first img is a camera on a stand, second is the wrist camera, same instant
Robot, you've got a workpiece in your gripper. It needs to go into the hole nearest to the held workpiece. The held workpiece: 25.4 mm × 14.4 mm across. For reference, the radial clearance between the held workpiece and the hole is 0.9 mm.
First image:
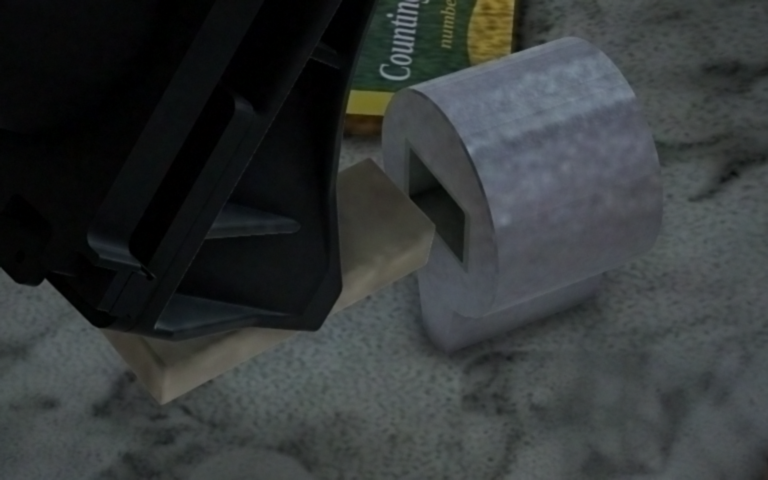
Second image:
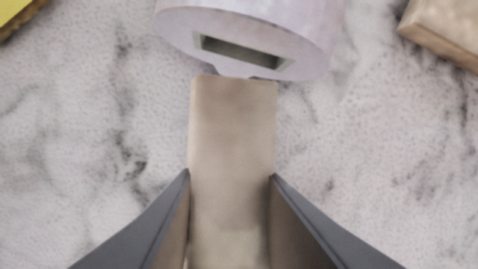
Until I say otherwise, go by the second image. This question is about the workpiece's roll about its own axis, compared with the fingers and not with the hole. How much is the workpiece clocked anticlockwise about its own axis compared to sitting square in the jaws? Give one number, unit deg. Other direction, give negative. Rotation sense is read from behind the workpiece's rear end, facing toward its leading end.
-12
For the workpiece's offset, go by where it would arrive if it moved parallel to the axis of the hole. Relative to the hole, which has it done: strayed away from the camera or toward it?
toward
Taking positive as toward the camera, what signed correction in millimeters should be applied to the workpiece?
-2.0 mm
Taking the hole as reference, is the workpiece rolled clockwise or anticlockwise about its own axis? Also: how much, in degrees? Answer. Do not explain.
clockwise, 11°
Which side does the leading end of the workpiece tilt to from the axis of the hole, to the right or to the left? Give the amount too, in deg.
left, 12°
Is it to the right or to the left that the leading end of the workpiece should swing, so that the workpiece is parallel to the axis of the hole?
right
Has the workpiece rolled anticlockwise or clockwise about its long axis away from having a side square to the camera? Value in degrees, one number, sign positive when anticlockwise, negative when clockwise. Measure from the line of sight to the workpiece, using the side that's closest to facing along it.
-15
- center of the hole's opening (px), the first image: (436,205)
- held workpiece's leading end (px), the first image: (399,209)
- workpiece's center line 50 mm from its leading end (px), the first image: (225,298)
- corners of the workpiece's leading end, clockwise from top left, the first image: (370,155), (437,225), (428,264), (362,195)
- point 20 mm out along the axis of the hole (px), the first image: (360,230)
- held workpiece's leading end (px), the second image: (233,81)
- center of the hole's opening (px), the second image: (241,53)
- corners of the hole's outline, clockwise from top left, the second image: (199,33), (287,59), (274,70), (201,49)
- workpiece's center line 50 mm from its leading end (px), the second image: (225,238)
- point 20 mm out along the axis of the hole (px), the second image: (226,113)
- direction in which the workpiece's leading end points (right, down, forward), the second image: [0.05, -1.00, 0.01]
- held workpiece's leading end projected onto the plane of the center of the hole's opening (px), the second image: (240,51)
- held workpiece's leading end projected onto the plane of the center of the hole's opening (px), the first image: (435,197)
